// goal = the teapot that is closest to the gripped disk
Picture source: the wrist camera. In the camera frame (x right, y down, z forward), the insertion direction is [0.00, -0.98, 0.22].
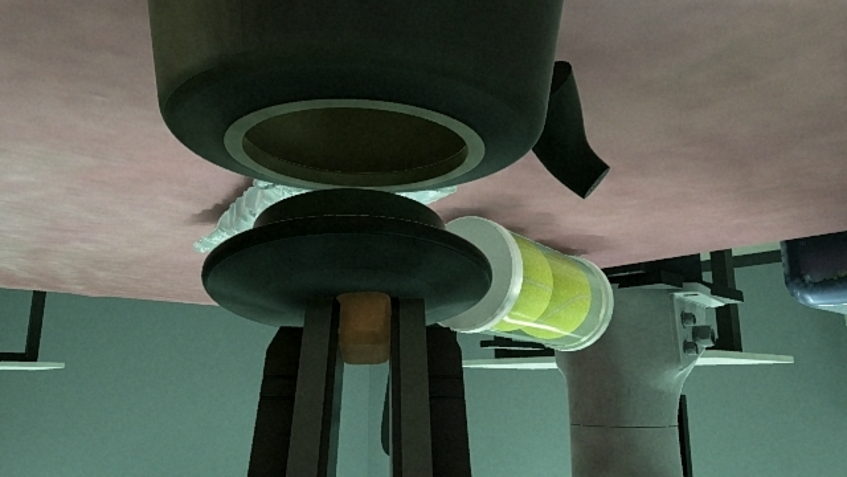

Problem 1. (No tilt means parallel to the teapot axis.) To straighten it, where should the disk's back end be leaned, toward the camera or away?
It should be leaned away from the camera.
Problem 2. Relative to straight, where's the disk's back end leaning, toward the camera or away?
It's leaning toward the camera.
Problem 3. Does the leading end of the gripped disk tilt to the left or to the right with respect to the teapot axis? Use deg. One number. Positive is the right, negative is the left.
-1
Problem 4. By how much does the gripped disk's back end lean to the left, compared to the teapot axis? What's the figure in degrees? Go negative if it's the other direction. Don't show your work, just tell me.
-1
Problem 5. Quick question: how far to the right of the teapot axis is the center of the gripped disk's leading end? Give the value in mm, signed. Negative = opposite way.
-1
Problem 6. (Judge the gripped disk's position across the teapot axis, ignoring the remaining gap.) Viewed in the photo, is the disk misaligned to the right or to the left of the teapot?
Left
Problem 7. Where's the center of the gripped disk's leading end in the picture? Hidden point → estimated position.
[350, 235]
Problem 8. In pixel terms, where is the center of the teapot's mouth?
[356, 154]
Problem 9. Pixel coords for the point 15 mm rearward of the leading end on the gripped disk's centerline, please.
[350, 299]
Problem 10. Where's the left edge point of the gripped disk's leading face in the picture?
[253, 233]
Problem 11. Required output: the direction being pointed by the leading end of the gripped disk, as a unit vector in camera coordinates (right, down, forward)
[-0.04, -0.90, 0.43]
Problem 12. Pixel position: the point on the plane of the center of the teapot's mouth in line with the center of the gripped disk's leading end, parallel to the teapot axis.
[353, 153]
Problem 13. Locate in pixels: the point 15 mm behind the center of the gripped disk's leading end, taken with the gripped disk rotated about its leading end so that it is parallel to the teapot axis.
[349, 303]
